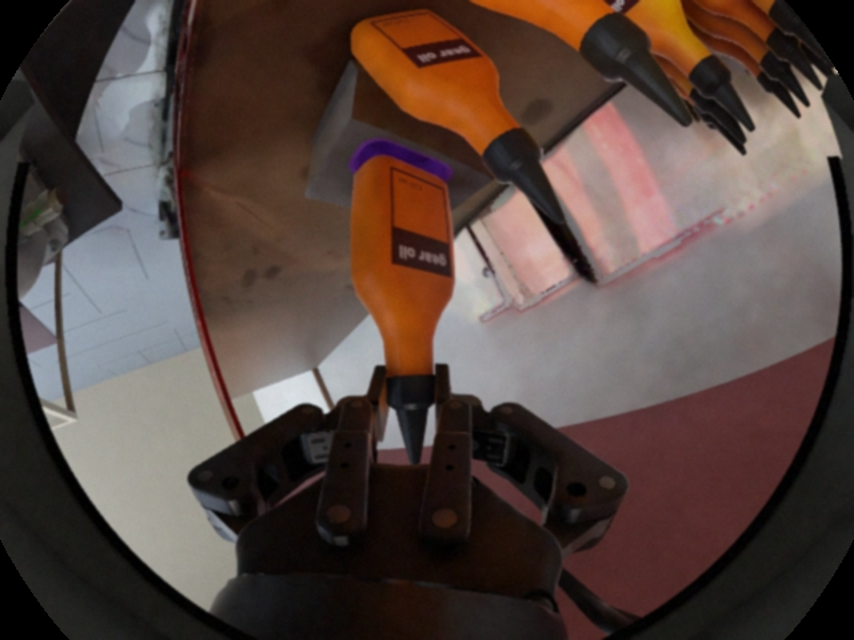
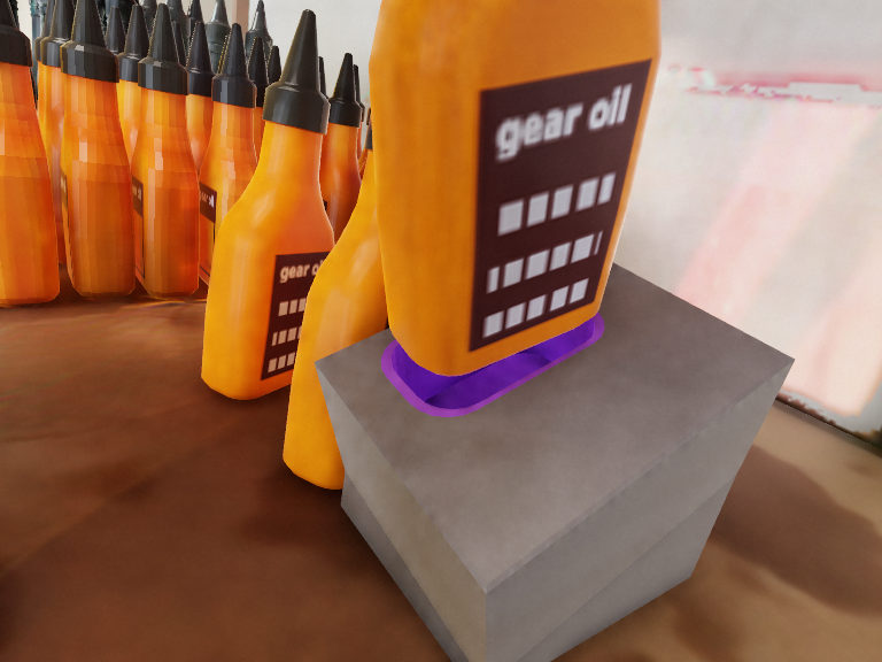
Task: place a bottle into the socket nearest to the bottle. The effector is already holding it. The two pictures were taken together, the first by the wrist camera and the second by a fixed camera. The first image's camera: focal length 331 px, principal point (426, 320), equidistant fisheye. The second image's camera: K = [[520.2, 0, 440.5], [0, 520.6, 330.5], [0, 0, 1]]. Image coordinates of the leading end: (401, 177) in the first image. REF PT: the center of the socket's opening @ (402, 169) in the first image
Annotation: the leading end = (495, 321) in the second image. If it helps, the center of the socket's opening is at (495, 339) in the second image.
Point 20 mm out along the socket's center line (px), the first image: (403, 194)
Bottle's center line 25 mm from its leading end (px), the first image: (402, 212)
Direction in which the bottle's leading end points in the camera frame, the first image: [-0.06, -0.98, 0.21]
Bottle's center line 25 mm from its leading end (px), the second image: (502, 242)
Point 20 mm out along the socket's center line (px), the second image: (496, 280)
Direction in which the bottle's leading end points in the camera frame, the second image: [0.00, 0.75, 0.66]
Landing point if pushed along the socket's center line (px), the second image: (495, 340)
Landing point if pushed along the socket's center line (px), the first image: (401, 169)
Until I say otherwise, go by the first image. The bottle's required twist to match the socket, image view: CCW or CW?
CCW
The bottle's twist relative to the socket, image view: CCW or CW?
CW
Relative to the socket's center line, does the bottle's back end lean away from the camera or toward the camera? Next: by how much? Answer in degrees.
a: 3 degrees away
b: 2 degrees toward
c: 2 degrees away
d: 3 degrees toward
a
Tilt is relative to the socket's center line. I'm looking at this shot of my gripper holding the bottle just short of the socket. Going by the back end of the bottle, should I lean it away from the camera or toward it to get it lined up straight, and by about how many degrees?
Toward the camera, 3°
